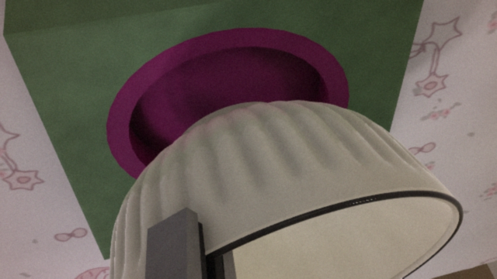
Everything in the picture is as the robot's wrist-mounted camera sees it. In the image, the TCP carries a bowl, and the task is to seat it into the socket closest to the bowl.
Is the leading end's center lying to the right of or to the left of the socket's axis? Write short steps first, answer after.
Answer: Leading end at (232, 140), socket at (231, 124)
Gap along the axis ≈ 7.3 mm
Pushed straight in, it lands at (228, 126)
Its miss has a component of 3.6 px left
Scale that way ≈ 2.57 px/mm
Offset = 3.6 / 2.57 = 1.4 mm
So: Left
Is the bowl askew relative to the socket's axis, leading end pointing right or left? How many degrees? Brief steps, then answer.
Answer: Leading end at (232, 140)
50 mm back along its center line: (279, 258)
If it were straight, that would be at (262, 255)
The difference has a component of 15.8 px right
At about 3.0 px/mm, that's 15.8 / 3.0 = 5.3 mm
Its rear end leans asin(5.3 / 50) = 6° that way, so its leading end points left
So: Left, 6 deg
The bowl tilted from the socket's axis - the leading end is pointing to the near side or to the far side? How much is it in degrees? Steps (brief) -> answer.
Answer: If it were straight, the bowl would be seen about 51° from end-on
It's seen about 60° from end-on
Its rear end leans 60 - 51 = 9° to the far side, so its leading end points to the near side
So: Near side, 9 deg
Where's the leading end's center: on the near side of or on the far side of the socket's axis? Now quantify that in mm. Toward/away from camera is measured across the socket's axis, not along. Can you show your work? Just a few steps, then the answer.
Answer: Leading end at (232, 140), socket at (231, 124)
Gap along the axis ≈ 7.3 mm
Pushed straight in, it lands at (228, 126)
Its miss has a component of 1.0 px to the far side
Scale that way ≈ 1.66 px/mm
Offset = 1.0 / 1.66 = 0.6 mm
So: Far side, 0.6 mm
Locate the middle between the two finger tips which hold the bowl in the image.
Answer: (189, 234)
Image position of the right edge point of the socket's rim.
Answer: (329, 98)
